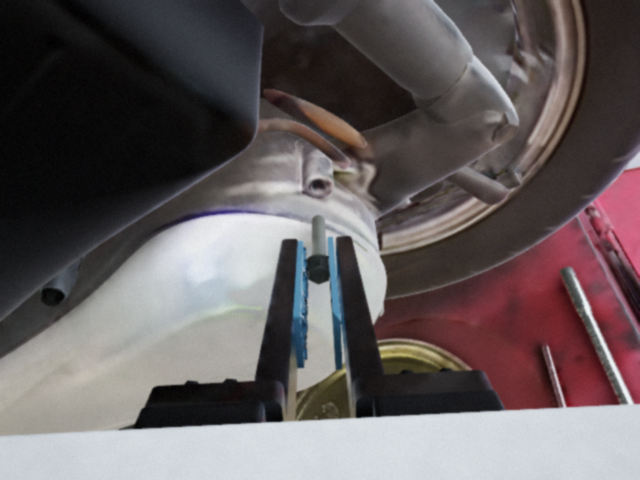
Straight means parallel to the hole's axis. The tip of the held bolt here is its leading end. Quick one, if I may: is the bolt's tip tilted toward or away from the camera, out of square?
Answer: Away

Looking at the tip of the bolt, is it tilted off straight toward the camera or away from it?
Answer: Away

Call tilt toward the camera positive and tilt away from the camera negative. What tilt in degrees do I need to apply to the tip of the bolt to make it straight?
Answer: +14°

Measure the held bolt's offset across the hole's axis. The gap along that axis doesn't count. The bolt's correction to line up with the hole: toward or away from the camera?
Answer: Toward

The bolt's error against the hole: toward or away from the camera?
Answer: Away
